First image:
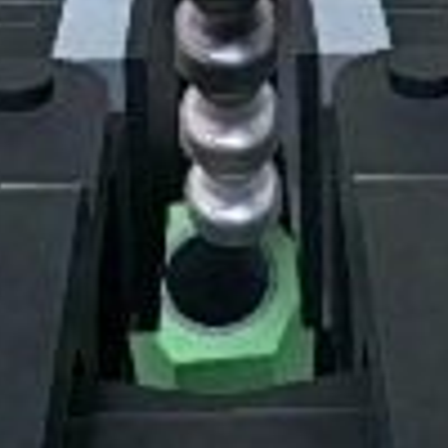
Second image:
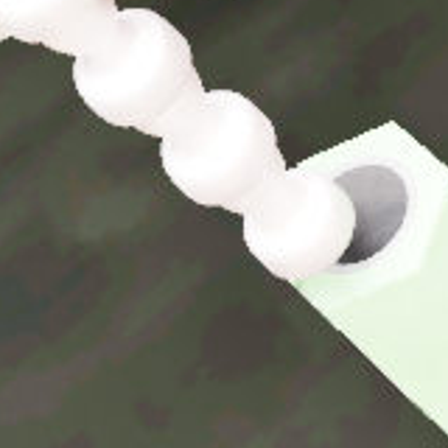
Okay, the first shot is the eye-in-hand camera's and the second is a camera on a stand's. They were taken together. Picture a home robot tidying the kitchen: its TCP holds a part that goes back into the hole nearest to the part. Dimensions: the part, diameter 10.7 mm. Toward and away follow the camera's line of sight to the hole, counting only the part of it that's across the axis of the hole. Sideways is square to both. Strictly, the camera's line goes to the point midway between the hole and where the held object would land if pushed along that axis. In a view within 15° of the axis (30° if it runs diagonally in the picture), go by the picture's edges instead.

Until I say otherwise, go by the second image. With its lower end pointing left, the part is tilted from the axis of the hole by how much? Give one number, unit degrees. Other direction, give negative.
-1

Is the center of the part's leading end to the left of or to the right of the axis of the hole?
left

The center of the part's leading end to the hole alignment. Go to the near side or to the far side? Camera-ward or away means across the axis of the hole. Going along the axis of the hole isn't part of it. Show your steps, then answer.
The second image: lower end at (309, 233), hole at (357, 214)
The first image: lower end at (234, 204), hole at (217, 277)
Let g be the gap along the axis, d the offset away from the second image's camera, and s the offset to the right in the second image
s ≈ -4.8 mm
In the second image it looks 2.0 mm out along the axis: 0.68 g + 0.74 d + 0.01 s = 2.0
In the first image it looks 7.7 mm out along the axis: 0.41 g - 0.81 d - 0.42 s = 7.7
Solving: g = 6.9 mm, d = -3.5 mm
Answer: far side

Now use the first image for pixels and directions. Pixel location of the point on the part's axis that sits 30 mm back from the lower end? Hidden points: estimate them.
(228, 58)

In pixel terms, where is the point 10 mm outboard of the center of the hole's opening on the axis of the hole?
(213, 237)

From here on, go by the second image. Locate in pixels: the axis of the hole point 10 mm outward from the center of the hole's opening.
(309, 165)

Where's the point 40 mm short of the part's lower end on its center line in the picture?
(97, 34)

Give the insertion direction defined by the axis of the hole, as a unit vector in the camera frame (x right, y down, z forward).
[0.48, 0.48, 0.73]

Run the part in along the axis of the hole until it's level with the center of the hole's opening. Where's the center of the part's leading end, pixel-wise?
(342, 266)

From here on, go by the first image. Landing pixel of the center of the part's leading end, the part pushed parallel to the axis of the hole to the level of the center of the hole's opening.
(236, 231)
